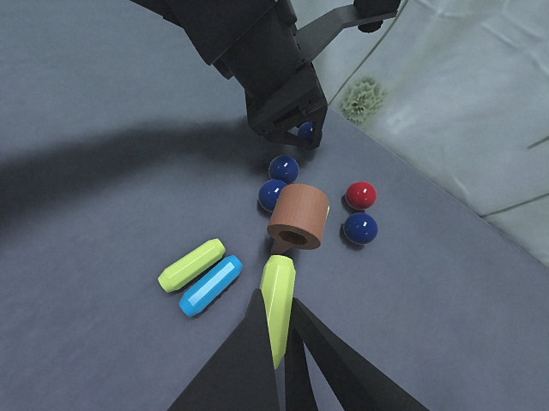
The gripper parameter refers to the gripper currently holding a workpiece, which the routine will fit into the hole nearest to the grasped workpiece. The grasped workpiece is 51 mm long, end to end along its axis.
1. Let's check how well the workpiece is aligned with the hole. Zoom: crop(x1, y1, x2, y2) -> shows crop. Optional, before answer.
crop(190, 170, 360, 340)
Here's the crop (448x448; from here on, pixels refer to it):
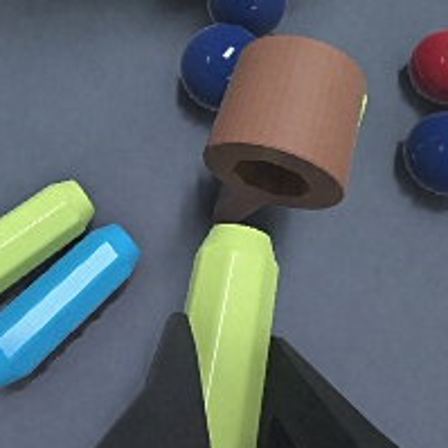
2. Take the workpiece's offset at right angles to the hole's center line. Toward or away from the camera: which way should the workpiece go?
Away from the camera
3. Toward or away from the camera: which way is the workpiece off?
Toward the camera
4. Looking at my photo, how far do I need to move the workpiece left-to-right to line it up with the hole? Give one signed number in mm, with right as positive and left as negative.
+3.3 mm
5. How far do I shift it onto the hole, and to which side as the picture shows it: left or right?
3.3 mm to the right
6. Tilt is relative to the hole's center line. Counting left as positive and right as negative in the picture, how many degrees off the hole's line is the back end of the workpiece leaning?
-7°
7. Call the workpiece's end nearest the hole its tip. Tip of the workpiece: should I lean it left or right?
Right.
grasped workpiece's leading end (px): (241, 232)
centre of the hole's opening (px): (271, 179)
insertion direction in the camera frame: [0.31, -0.82, 0.49]
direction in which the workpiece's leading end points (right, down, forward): [0.19, -0.84, 0.50]
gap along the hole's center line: 16.0 mm
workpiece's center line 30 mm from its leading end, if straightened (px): (199, 373)
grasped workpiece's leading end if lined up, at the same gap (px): (253, 239)
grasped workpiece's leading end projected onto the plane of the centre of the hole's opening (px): (259, 171)
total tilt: 7°
